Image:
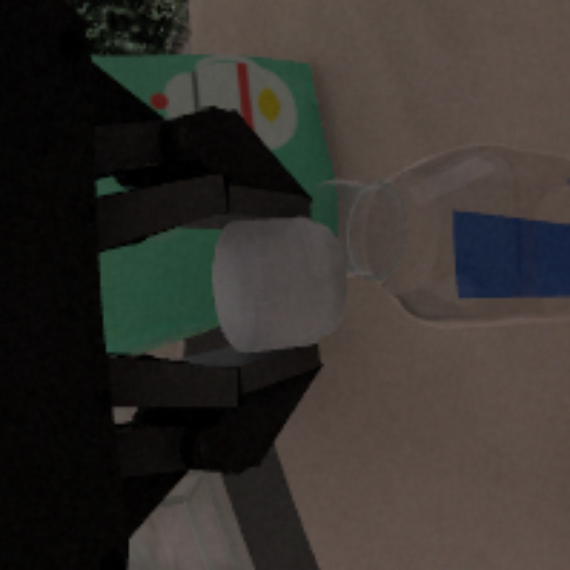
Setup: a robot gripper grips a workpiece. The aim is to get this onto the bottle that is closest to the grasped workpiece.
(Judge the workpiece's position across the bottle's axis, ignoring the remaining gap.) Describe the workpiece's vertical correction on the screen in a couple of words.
Move it up
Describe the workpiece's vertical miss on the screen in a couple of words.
Too far down
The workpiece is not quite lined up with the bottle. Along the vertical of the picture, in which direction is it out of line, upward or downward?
Downward
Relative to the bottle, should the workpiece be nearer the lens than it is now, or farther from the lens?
Farther
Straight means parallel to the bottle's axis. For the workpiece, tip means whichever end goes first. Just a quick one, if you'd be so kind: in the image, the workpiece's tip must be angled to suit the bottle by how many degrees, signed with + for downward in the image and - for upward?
+5°
